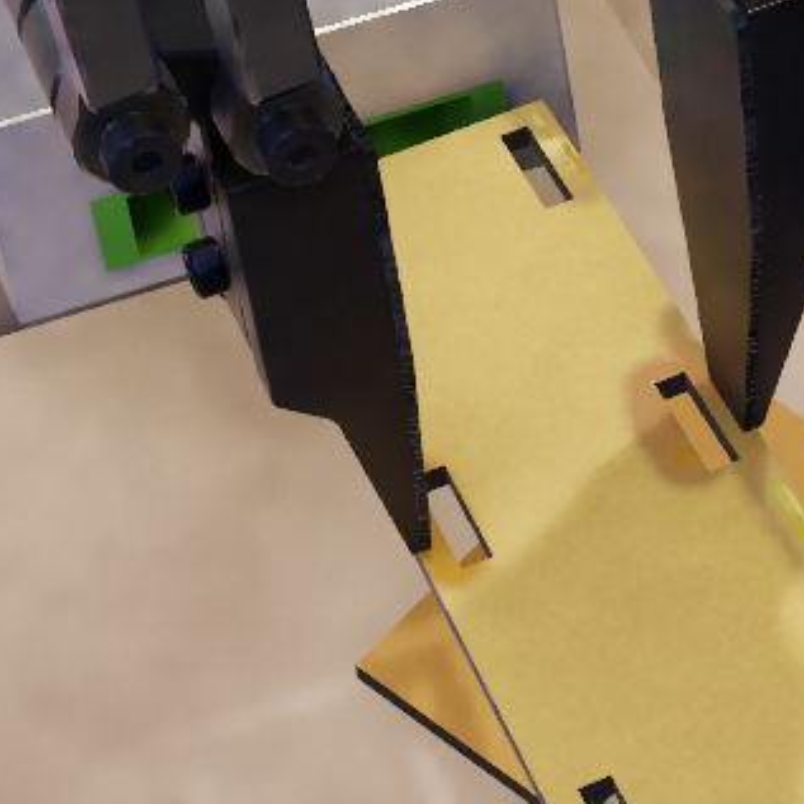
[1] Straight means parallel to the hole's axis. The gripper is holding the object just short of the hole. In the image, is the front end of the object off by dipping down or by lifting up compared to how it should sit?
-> up

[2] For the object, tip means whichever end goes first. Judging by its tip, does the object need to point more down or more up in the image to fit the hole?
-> down

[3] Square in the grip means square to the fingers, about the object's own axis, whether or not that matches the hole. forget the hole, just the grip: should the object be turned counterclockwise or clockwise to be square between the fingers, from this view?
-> clockwise

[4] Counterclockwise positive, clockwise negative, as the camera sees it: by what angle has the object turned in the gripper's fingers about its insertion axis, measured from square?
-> 1.6°

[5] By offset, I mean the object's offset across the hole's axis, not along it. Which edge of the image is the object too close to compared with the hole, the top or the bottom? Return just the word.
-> top

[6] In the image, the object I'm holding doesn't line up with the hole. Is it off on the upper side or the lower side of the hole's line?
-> upper

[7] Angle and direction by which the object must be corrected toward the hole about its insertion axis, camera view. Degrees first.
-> 4.0° clockwise

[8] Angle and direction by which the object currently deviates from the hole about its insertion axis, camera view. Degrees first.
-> 4.0° counterclockwise

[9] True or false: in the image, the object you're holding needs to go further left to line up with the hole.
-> True

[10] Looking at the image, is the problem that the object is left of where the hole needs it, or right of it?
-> It's right of it.

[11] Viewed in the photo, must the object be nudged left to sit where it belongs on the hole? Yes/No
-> Yes

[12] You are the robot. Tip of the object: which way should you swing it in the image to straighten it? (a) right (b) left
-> a

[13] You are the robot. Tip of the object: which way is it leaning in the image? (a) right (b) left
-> b

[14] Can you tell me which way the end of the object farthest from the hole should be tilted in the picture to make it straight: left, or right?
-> Left
